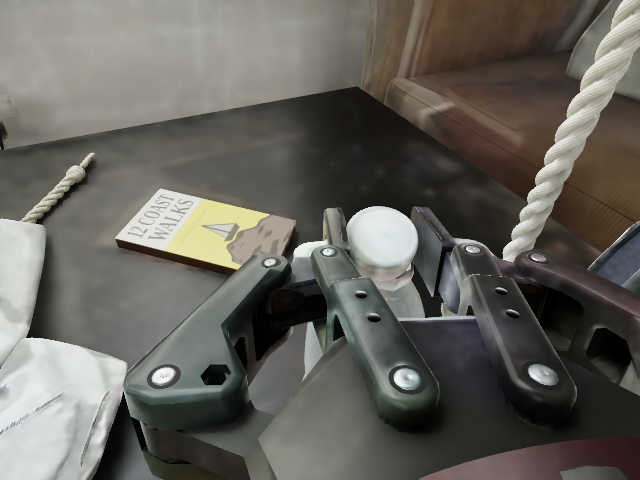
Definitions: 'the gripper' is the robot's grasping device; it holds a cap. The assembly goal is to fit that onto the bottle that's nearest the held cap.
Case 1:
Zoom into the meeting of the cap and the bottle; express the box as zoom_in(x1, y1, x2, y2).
zoom_in(280, 190, 410, 320)
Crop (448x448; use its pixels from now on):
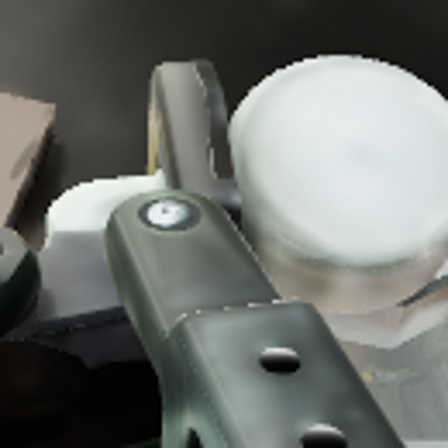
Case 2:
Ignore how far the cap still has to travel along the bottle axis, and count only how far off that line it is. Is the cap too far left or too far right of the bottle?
left
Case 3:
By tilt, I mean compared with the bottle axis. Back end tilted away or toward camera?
toward
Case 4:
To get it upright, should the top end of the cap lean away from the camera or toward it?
away
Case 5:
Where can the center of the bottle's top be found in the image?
(373, 231)
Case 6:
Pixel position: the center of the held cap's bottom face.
(336, 205)
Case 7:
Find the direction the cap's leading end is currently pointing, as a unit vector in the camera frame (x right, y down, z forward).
[-0.02, 0.51, 0.86]
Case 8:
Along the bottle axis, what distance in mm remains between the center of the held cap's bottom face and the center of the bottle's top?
4.6 mm
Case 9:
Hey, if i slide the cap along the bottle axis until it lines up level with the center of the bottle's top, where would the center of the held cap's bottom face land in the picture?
(329, 230)
